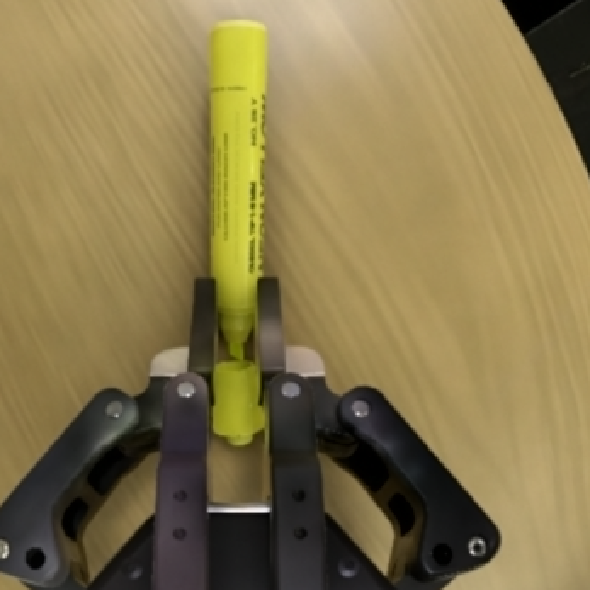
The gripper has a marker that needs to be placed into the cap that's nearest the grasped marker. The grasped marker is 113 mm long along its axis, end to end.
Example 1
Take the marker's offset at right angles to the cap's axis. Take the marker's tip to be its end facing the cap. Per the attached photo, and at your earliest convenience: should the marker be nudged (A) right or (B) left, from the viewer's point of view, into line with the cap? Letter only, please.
B
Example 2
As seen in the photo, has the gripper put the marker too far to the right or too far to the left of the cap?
It has put it too far to the right.
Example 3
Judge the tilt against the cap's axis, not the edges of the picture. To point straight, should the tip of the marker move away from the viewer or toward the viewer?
toward
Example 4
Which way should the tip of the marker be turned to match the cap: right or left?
Right
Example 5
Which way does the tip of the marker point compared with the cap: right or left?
Left
